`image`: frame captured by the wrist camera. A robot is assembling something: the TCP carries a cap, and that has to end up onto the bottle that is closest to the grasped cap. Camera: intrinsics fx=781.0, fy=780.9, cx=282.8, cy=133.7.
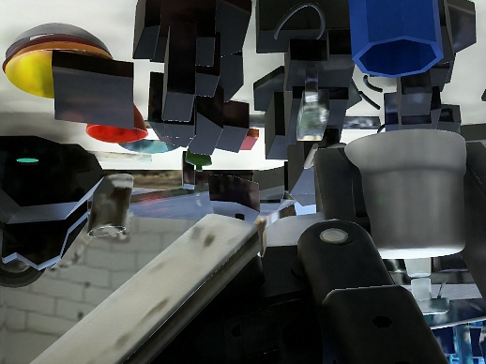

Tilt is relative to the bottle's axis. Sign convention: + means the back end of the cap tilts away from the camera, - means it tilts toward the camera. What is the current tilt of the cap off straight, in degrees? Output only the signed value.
+7
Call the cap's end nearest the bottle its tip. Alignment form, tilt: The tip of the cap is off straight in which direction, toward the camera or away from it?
The tip is off straight by 7° toward the camera.
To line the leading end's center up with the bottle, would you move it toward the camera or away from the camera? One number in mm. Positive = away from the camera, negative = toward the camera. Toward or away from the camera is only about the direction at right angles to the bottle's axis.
0.1
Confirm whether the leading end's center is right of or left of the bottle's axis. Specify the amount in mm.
Left, 0.2 mm
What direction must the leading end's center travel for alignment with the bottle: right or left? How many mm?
Right, 0.2 mm
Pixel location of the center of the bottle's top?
(397, 57)
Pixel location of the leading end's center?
(403, 144)
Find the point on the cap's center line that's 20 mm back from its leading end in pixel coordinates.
(411, 238)
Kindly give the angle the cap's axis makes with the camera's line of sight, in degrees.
76°
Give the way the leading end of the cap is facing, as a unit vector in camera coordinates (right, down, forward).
[-0.04, -0.96, 0.26]
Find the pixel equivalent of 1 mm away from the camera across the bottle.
2.0
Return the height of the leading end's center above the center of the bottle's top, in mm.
20.6 mm
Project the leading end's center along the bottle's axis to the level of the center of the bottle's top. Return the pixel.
(397, 57)
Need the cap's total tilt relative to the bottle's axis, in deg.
7°
